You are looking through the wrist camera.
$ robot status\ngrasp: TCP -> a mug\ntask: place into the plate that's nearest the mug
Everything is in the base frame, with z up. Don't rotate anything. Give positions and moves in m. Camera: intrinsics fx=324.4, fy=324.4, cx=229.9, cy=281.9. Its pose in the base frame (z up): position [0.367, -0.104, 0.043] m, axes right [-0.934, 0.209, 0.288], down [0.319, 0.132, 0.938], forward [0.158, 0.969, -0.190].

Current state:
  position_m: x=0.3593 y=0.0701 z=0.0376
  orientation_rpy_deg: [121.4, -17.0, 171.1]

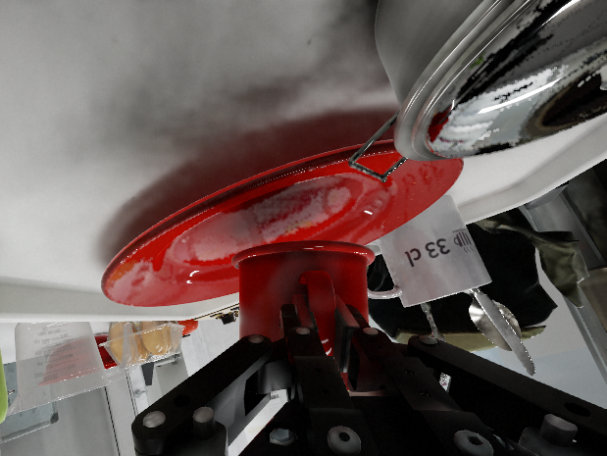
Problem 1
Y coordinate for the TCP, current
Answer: 0.0701 m
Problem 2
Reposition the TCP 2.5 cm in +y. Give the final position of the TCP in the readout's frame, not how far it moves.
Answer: x=0.3593 y=0.0951 z=0.0376
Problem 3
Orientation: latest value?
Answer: [121.4, -17.0, 171.1]
